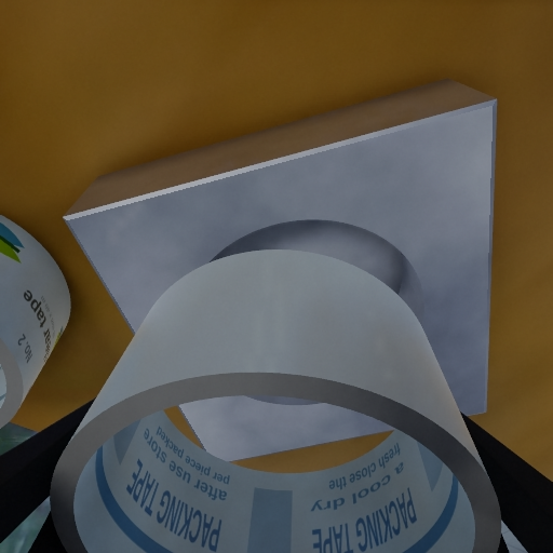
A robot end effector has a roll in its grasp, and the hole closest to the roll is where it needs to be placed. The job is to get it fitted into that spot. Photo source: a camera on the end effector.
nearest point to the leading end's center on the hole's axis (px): (317, 406)

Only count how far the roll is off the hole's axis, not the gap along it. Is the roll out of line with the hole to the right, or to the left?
left
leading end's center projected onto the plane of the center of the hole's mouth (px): (275, 306)
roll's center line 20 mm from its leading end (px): (277, 440)
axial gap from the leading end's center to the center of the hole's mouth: 36.6 mm
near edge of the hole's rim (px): (295, 220)

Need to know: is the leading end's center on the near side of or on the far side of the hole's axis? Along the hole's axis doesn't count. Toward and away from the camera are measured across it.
near side

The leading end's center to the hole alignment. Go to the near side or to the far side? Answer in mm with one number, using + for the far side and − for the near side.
11.1
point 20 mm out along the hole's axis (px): (311, 366)

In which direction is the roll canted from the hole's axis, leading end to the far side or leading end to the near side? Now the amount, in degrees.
far side, 7 deg
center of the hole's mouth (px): (305, 327)

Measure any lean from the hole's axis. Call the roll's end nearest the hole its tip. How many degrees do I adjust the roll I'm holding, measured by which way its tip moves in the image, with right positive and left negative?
-5°
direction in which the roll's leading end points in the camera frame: [0.06, -0.46, 0.89]
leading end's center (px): (281, 384)
